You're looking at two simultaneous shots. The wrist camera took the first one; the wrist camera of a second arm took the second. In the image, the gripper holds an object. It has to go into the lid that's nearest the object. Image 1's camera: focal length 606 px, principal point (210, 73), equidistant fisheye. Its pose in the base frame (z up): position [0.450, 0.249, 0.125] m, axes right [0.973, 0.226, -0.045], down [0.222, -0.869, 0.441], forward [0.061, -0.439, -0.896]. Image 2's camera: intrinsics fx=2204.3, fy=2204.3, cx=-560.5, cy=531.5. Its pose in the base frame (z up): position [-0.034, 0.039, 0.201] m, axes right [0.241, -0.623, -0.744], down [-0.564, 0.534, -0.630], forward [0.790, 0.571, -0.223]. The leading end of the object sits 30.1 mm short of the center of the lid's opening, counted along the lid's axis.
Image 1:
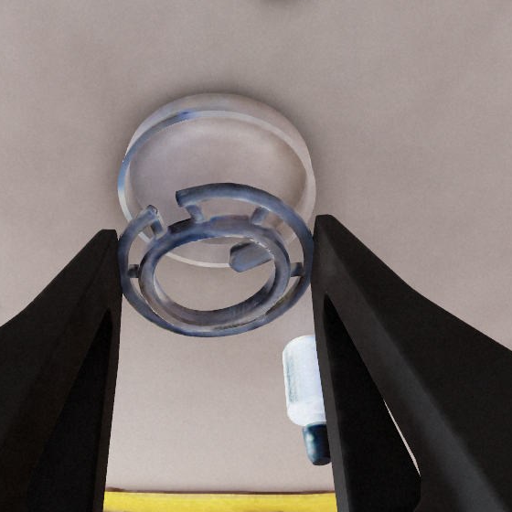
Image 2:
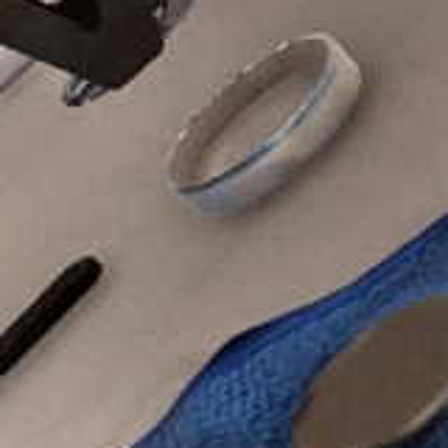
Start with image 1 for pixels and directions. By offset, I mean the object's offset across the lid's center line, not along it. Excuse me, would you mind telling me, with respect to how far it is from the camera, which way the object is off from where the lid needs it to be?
Too near the camera
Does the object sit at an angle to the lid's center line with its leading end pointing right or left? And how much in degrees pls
Left, 3°
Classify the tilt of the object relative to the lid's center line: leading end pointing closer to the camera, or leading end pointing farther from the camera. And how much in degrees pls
Farther, 1°
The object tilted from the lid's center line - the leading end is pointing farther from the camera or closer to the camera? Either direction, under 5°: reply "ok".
ok
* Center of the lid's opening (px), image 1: (216, 196)
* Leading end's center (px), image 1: (211, 263)
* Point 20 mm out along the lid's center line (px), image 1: (212, 253)
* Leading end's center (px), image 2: (135, 45)
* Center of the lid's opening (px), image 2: (247, 112)
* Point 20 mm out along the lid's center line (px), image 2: (189, 53)
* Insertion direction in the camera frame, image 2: [0.74, 0.63, 0.22]
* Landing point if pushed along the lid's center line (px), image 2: (222, 133)
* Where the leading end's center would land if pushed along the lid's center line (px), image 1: (217, 173)
